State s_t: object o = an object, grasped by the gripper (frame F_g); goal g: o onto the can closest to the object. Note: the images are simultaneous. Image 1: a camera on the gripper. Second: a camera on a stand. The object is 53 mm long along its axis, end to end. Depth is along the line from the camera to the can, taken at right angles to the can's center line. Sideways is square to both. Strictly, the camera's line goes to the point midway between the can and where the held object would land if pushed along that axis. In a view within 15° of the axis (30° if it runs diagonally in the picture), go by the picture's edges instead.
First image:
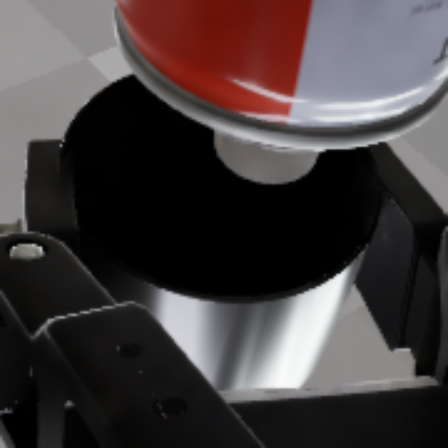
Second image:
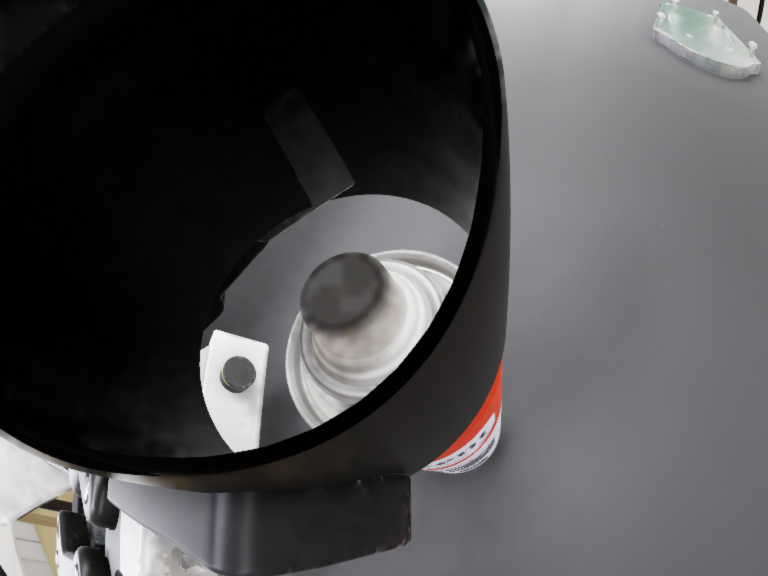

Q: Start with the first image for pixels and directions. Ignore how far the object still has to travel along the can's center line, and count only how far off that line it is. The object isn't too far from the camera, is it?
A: No, it isn't.
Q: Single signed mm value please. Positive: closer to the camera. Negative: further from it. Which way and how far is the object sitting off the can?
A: 2.5
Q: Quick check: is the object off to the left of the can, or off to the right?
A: It's off to the left.
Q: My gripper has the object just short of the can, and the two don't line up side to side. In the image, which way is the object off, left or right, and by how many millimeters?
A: Left, 6.3 mm
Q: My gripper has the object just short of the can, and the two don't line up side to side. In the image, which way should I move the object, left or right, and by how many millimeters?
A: Right, 6.3 mm
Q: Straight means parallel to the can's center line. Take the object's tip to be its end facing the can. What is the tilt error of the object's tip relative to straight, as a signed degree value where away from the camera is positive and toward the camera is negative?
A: -2°
